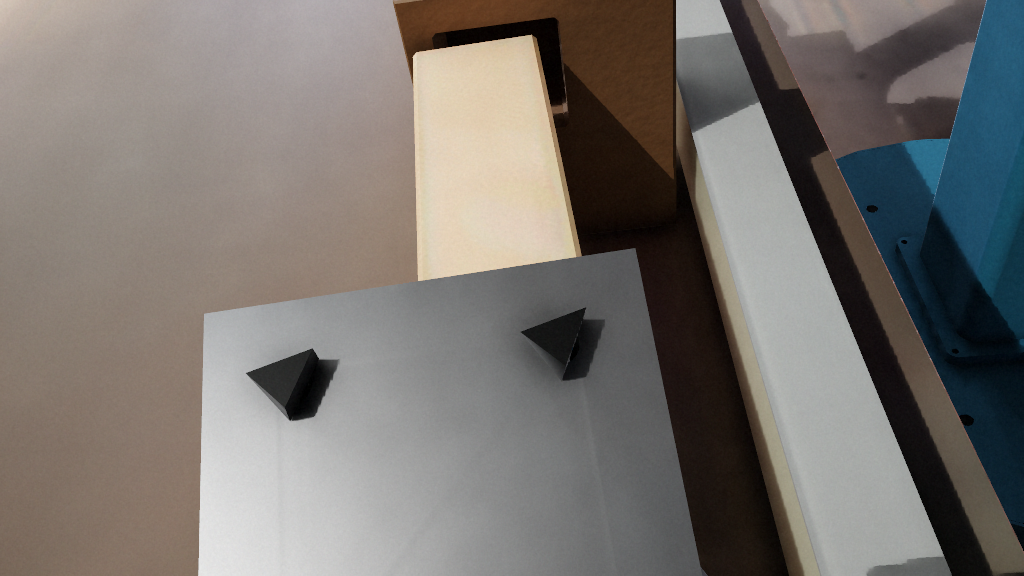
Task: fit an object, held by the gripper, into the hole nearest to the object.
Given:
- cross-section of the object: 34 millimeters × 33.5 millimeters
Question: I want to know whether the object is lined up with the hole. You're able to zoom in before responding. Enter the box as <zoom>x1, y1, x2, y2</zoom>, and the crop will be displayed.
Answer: <zoom>240, 0, 660, 420</zoom>
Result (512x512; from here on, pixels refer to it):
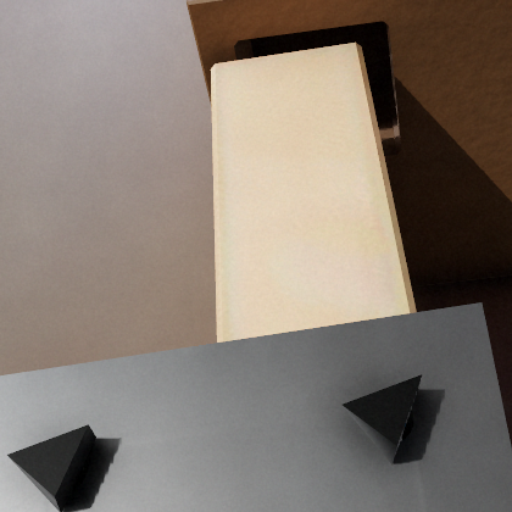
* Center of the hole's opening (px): [321, 100]
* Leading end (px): [295, 116]
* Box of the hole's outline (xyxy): [232, 20, 401, 171]
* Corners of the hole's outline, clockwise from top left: [232, 41], [388, 20], [401, 154], [260, 171]
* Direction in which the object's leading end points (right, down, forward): [-0.09, -0.72, 0.69]
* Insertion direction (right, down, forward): [-0.03, -0.70, 0.72]
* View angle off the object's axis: 34°
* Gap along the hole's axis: 2.8 mm
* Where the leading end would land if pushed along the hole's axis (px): [295, 109]
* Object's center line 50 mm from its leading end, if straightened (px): [297, 253]

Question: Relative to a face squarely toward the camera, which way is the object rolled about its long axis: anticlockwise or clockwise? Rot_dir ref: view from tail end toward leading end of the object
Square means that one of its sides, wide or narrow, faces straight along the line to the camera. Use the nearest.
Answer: Anticlockwise

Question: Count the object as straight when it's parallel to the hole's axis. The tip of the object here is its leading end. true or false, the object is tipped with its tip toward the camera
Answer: true

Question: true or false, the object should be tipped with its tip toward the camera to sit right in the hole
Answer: false

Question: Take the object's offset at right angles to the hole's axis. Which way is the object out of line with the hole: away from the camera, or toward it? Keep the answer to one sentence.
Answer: It is out of line away from the camera.

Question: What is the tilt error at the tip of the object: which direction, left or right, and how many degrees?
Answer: Left, 3°

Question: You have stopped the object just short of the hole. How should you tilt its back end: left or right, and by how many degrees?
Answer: Left, 3°

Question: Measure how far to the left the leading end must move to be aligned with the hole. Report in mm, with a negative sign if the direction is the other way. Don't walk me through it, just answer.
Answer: -5.9

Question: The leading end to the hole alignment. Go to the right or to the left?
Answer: Right
